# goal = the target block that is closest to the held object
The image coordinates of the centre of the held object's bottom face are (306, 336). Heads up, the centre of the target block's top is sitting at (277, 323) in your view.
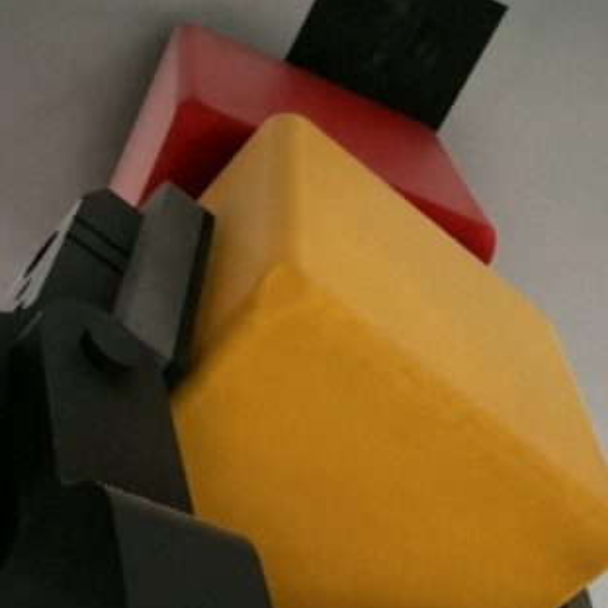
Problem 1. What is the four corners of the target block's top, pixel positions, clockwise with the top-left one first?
(184, 104), (507, 241), (352, 500), (56, 401)
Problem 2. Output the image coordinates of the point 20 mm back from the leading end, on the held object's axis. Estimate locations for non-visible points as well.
(308, 417)
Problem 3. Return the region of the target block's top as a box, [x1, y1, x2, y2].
[56, 104, 507, 500]
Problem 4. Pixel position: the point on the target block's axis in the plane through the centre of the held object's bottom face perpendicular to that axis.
(280, 337)
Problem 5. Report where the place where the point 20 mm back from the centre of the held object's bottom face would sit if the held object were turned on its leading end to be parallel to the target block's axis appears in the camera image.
(323, 415)
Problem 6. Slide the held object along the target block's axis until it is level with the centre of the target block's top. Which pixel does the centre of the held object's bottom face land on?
(303, 321)
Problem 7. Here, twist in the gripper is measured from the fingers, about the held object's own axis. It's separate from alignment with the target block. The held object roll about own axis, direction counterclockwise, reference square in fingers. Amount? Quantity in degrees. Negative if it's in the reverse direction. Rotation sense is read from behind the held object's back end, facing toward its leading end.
0
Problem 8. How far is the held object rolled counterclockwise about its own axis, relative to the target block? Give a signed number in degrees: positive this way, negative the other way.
-15
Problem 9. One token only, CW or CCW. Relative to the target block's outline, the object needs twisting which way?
CCW
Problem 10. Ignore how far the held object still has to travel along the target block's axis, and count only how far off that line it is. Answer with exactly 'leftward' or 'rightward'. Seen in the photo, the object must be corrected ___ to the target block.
leftward
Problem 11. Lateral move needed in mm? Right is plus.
-3.5 mm
